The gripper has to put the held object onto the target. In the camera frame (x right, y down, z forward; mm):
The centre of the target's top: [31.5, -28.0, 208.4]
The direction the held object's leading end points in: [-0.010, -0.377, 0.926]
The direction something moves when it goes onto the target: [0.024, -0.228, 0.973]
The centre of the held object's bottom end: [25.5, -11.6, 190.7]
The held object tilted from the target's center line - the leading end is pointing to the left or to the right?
Left
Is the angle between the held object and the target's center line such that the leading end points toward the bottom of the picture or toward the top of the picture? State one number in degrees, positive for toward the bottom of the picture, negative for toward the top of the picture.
-9
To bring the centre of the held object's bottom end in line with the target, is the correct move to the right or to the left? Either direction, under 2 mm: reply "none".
Right
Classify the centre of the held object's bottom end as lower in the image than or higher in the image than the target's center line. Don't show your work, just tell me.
Lower
